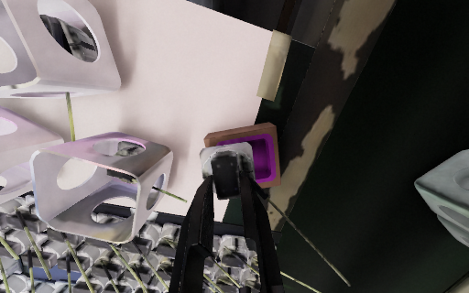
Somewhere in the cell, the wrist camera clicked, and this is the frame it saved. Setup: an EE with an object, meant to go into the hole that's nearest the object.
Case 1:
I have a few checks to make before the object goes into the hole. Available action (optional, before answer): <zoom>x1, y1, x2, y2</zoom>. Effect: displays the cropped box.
<zoom>150, 100, 290, 240</zoom>
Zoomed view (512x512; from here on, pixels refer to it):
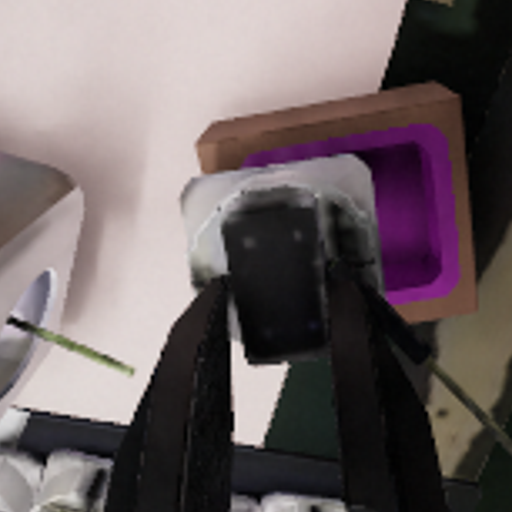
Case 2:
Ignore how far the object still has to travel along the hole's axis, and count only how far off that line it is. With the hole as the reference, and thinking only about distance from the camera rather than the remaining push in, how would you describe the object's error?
Closer to the camera than the target
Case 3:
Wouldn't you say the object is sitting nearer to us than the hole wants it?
Yes
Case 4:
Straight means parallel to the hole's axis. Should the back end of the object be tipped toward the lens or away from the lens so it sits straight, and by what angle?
Away from the lens, 7°
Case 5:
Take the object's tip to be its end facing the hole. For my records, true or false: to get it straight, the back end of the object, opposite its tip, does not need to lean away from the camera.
False
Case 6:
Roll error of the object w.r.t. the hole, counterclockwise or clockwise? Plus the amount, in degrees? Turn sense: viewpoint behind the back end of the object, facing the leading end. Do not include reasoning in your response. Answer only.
2 degrees clockwise
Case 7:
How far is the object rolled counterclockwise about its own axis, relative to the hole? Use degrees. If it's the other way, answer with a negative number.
-2
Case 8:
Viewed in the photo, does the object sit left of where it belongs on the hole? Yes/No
Yes
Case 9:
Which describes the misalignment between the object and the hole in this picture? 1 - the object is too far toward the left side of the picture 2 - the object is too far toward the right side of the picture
1
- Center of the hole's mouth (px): (353, 228)
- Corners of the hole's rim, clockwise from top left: (253, 168), (429, 138), (444, 283), (284, 308)
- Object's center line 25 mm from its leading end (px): (280, 286)
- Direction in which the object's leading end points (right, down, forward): [0.00, -0.20, 0.98]
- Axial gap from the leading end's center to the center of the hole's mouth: 17.3 mm
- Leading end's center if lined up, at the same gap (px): (359, 254)
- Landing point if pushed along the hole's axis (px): (287, 222)
